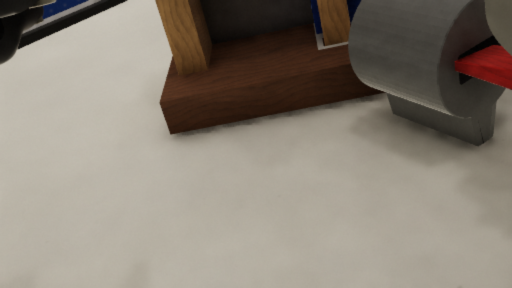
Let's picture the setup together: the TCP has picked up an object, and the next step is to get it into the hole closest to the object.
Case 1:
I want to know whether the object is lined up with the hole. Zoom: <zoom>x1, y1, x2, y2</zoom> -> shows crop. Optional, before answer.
<zoom>382, 0, 512, 130</zoom>
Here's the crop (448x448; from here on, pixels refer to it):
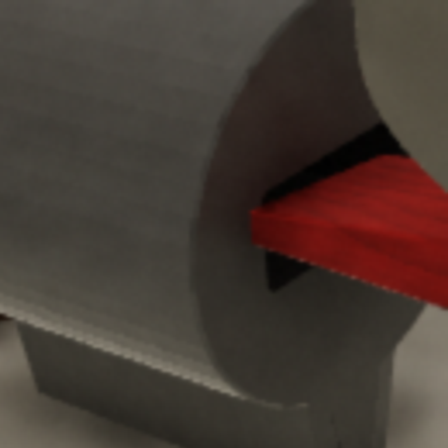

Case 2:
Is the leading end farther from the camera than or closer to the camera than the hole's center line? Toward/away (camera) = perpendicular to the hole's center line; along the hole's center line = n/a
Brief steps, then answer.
Leading end at (315, 198), hole at (344, 196)
Gap along the axis ≈ 0.6 mm
Pushed straight in, it lands at (312, 197)
Its miss has a component of 30.6 px closer to the camera
Scale that way ≈ 4.34 px/mm
Offset = 30.6 / 4.34 = 7.1 mm
So: Closer

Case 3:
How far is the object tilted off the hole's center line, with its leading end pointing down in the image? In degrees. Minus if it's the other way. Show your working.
Leading end at (315, 198)
10 mm back along its center line: (376, 212)
If it were straight, that would be at (376, 214)
The difference has a component of 1.9 px up in the image
At about 7.65 px/mm, that's 1.9 / 7.65 = 0.2 mm
Its tail end leans asin(0.2 / 10) = 1° that way, so its leading end points down in the image
So: 1

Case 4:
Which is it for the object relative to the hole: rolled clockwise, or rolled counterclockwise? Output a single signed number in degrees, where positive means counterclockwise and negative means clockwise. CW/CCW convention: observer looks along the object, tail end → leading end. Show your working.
Across its leading end, its midline runs from (315, 216) to (315, 179)
Matched to the hole, that would run from (317, 215) to (314, 180)
So it's rolled about 8° clockwise
So: -8
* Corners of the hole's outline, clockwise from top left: (260, 194), (419, 98), (423, 197), (268, 295)
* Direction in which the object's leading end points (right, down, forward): [-0.56, -0.29, 0.78]
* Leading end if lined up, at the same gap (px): (348, 197)
